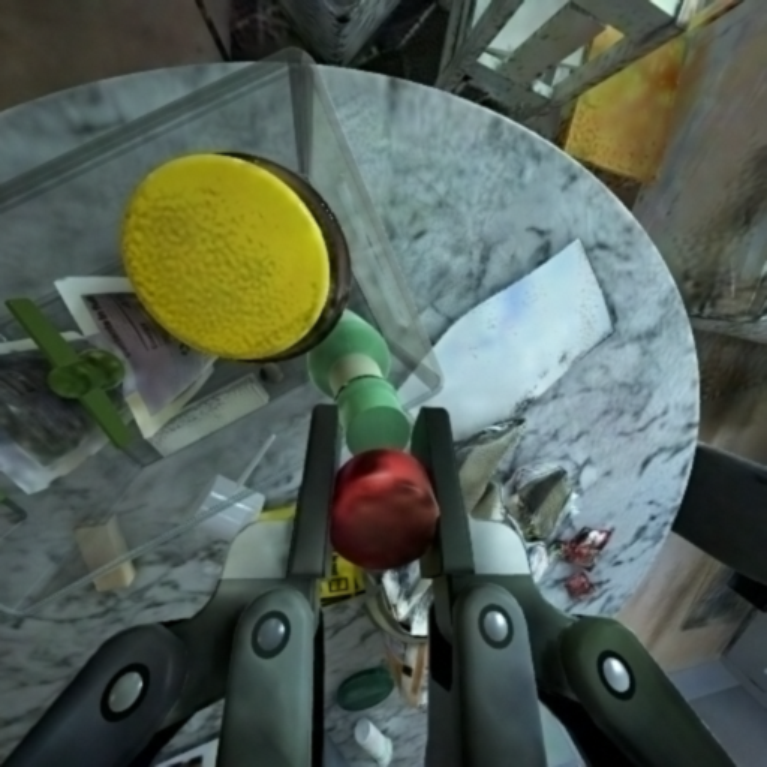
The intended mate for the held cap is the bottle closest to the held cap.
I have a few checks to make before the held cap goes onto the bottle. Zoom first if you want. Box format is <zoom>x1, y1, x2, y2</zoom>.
<zoom>270, 360, 480, 570</zoom>
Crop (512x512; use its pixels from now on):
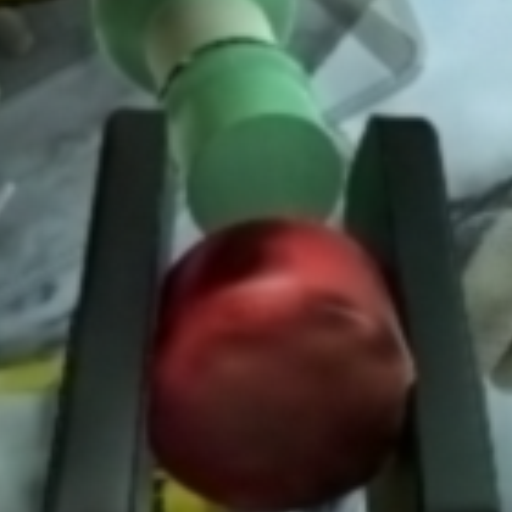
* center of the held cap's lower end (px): (272, 315)
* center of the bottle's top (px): (267, 186)
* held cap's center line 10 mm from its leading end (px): (276, 392)
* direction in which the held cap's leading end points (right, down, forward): [-0.04, -0.35, 0.94]
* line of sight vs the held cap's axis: 40°
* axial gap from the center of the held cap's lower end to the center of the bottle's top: 24.9 mm
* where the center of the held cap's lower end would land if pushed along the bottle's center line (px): (231, 191)
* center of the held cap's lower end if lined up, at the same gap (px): (318, 307)
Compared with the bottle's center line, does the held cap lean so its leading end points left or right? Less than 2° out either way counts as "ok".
right
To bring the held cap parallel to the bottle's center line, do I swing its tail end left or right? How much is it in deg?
right, 10°
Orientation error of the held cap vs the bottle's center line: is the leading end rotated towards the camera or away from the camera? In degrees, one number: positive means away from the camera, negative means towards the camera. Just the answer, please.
3
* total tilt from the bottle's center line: 11°
